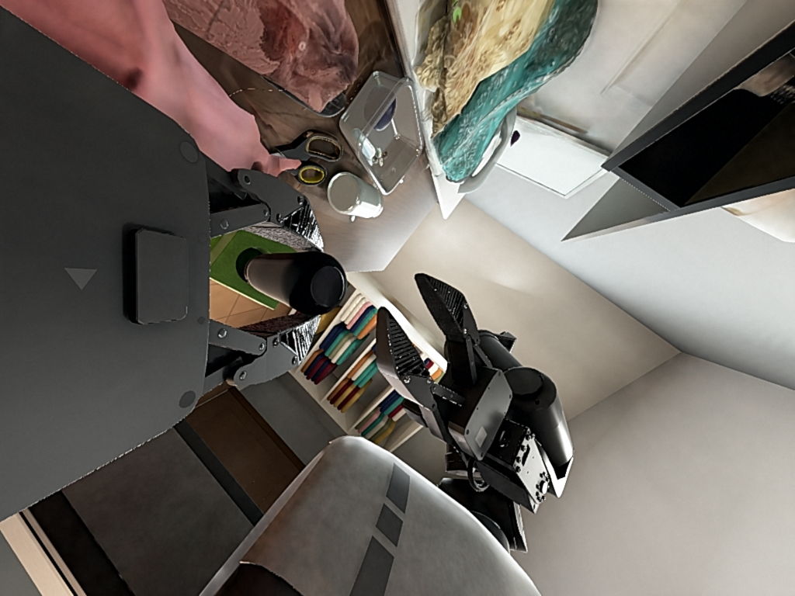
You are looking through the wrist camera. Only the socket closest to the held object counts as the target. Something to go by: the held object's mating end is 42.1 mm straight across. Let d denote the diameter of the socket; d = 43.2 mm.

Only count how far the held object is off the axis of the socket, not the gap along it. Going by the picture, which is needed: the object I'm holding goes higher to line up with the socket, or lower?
higher
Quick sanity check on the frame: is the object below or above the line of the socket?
Below
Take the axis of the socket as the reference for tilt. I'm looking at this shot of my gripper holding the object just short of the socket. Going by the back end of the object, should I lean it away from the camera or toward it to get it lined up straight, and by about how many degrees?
Away from the camera, 2°
